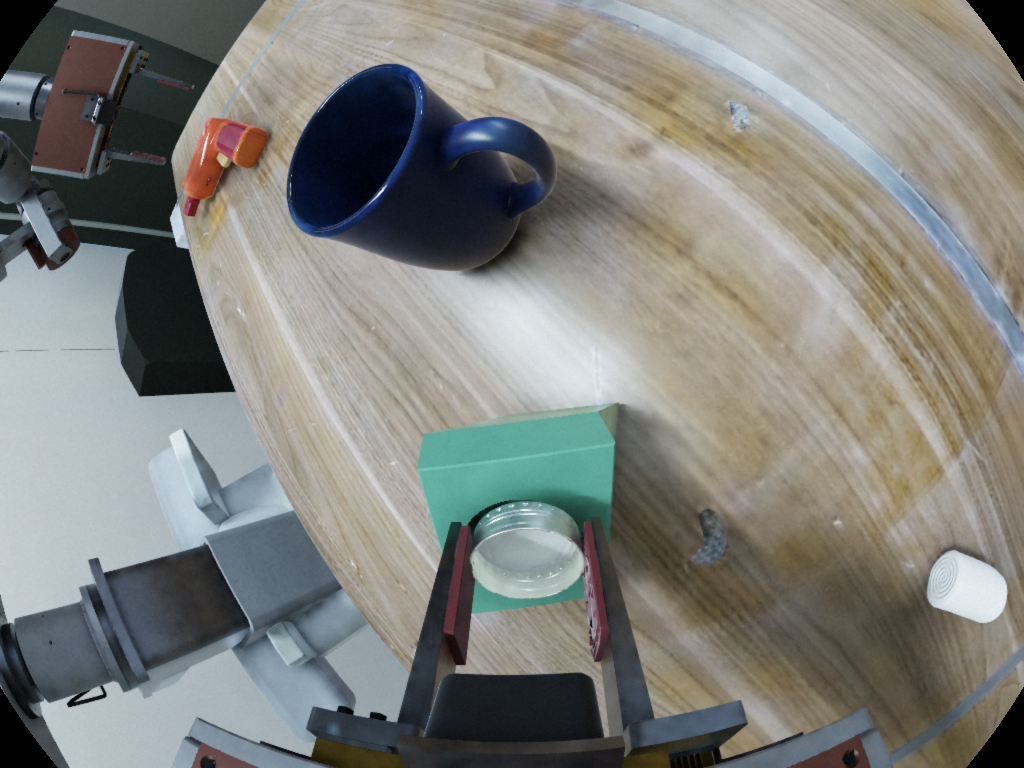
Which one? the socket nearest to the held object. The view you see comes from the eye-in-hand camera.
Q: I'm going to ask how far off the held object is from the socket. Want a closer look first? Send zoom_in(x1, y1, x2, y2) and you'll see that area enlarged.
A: zoom_in(470, 400, 680, 610)
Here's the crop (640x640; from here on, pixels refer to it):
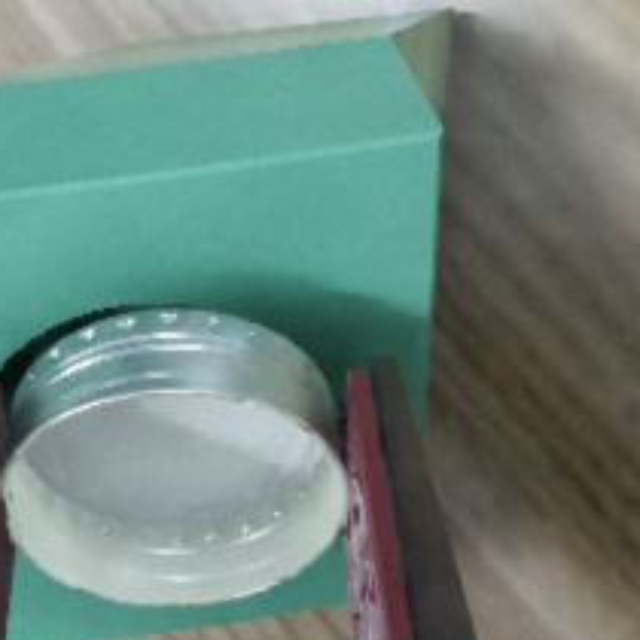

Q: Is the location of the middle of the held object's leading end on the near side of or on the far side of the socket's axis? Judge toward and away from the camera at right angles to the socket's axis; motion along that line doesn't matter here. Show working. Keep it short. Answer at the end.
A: Leading end at (172, 422), socket at (140, 422)
Gap along the axis ≈ 9.1 mm
Pushed straight in, it lands at (163, 370)
Its miss has a component of 47.7 px to the near side
Scale that way ≈ 5.47 px/mm
Offset = 47.7 / 5.47 = 8.7 mm
Final answer: near side

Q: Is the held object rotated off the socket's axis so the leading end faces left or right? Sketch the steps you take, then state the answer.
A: Leading end at (172, 422)
10 mm back along its center line: (173, 486)
If it were straight, that would be at (183, 485)
The difference has a component of 10.5 px left
At about 8.96 px/mm, that's 10.5 / 8.96 = 1.2 mm
Its back end leans asin(1.2 / 10) = 7° that way, so its leading end points right
Final answer: right
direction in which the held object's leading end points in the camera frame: [0.02, -0.43, 0.90]
